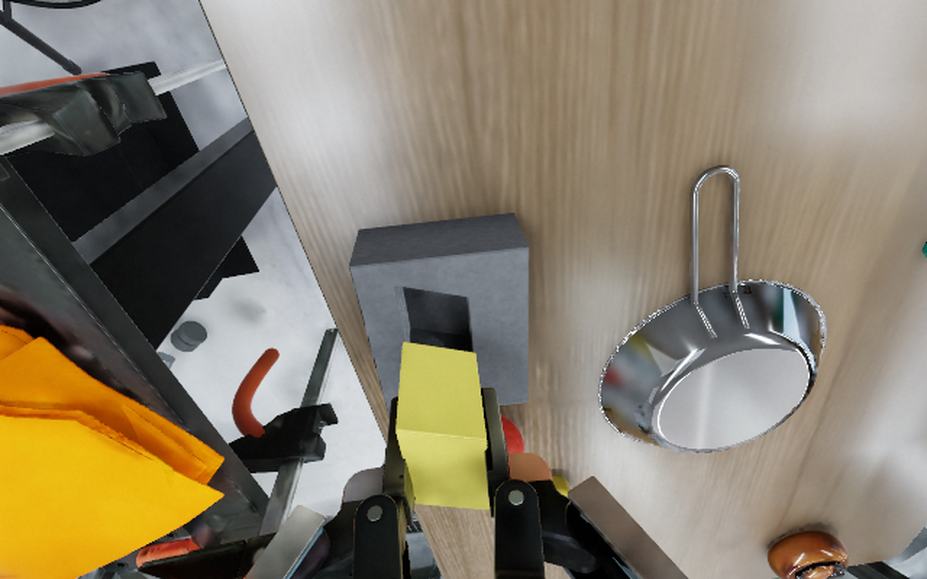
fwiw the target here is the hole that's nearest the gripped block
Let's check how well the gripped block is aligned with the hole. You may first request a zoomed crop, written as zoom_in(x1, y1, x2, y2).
zoom_in(270, 240, 560, 530)
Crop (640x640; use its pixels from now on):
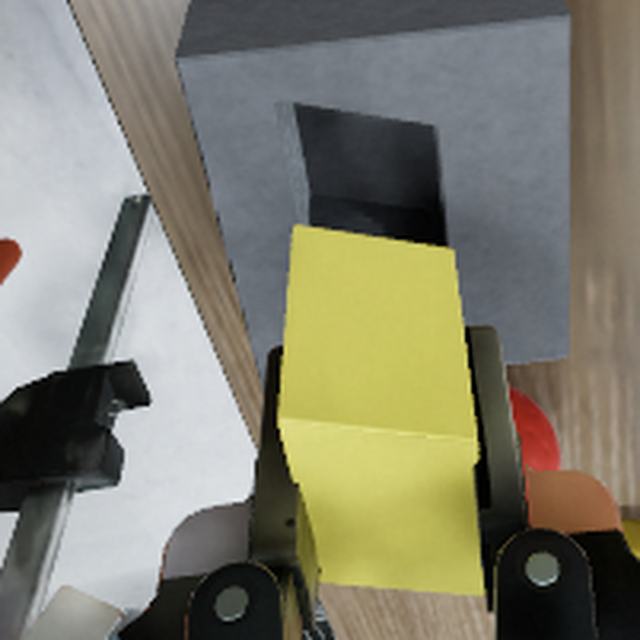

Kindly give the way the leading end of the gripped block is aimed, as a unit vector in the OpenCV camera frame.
[-0.06, -0.55, 0.83]

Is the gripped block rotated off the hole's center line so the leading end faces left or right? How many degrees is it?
1° right

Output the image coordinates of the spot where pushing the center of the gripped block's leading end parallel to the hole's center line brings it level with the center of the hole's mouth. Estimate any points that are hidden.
[380, 230]

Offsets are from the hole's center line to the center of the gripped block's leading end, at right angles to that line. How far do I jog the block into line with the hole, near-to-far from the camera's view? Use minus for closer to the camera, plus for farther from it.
-8 mm

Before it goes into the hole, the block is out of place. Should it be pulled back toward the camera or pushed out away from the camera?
Pulled back

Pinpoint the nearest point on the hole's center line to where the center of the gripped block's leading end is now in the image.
[373, 284]

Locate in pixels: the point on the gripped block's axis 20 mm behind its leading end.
[389, 405]

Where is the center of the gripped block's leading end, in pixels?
[385, 316]

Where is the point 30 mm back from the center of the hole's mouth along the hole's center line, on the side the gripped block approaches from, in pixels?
[375, 311]

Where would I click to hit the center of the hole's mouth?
[369, 199]

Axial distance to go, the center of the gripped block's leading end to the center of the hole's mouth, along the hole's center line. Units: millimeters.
24 mm
